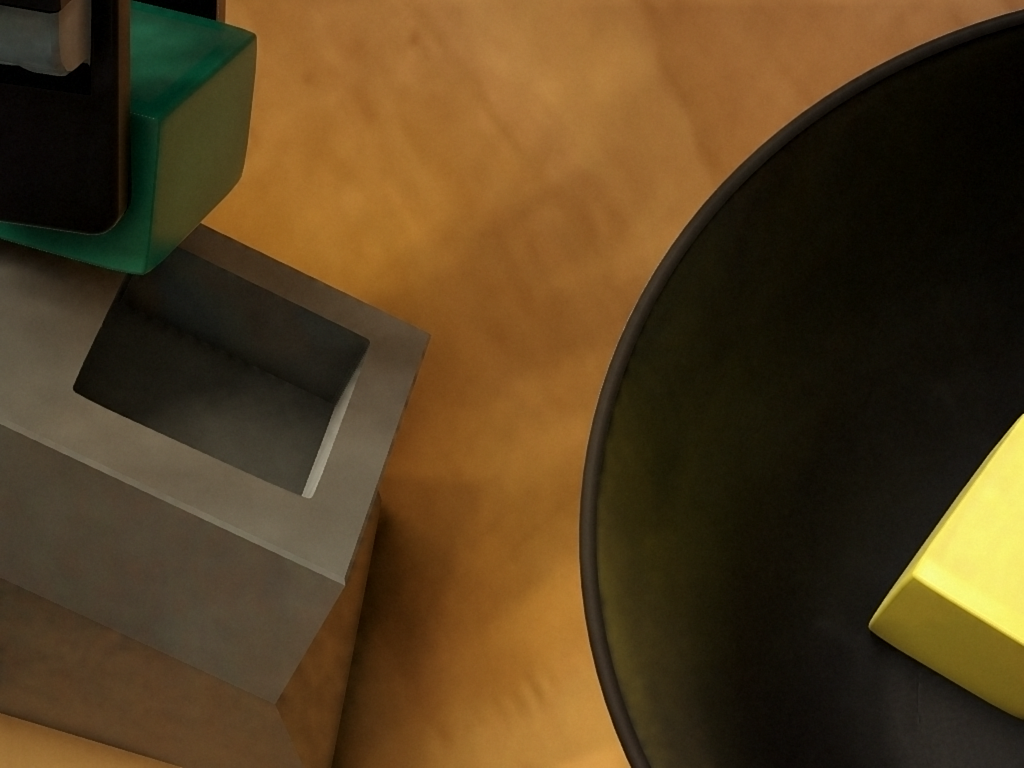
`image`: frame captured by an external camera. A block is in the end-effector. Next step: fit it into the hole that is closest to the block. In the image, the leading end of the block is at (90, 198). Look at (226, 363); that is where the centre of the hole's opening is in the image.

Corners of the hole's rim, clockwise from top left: (147, 231), (372, 339), (310, 504), (67, 389)
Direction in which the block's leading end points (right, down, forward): [-0.13, 0.84, 0.52]
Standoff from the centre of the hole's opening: 6.6 mm
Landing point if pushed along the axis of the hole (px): (75, 231)
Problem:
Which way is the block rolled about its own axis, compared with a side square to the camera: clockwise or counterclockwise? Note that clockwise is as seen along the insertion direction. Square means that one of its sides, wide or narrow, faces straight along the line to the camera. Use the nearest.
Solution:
Clockwise
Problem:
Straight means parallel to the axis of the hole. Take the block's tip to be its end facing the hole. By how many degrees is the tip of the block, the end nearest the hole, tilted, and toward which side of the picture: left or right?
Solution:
18° to the right
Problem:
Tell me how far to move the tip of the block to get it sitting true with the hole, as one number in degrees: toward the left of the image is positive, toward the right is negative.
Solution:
18°
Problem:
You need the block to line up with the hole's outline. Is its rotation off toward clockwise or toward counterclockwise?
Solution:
It's off toward clockwise.
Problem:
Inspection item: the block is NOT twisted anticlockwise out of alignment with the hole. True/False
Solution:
True
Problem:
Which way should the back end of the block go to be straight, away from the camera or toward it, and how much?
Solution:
Toward the camera, 7 degrees.
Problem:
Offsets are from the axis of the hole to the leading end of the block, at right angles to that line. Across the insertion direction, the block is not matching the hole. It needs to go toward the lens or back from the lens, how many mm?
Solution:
Toward the lens, 12.5 mm.
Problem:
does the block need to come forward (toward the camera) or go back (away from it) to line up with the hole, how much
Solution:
forward, 12.5 mm
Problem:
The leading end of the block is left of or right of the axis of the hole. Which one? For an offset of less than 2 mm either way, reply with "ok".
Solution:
Left
